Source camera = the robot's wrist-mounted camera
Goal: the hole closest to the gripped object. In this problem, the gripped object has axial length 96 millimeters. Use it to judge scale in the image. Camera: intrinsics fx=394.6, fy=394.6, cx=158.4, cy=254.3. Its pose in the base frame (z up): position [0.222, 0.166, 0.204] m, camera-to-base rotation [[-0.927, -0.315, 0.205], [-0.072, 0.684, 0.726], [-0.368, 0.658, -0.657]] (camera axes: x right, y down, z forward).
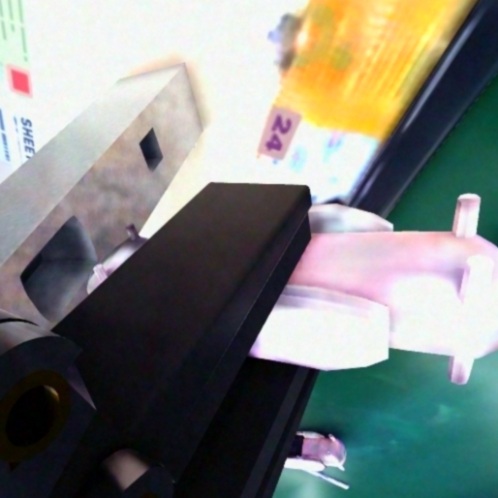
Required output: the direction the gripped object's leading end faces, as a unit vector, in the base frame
[0.91, 0.42, -0.04]

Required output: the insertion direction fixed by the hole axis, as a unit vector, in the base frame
[0.91, 0.41, 0.00]

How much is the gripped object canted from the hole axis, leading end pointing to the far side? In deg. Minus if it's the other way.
2.2

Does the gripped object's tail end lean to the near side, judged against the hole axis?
yes

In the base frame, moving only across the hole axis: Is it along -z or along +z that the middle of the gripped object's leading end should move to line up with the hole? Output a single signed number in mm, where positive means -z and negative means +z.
-0.8

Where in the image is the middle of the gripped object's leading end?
(99, 270)

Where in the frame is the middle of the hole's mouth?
(63, 267)

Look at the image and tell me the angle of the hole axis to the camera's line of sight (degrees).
47.6 deg

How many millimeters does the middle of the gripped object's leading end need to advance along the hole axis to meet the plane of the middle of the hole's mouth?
12.9 mm

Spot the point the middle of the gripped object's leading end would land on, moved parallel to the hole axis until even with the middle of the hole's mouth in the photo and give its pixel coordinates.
(66, 269)
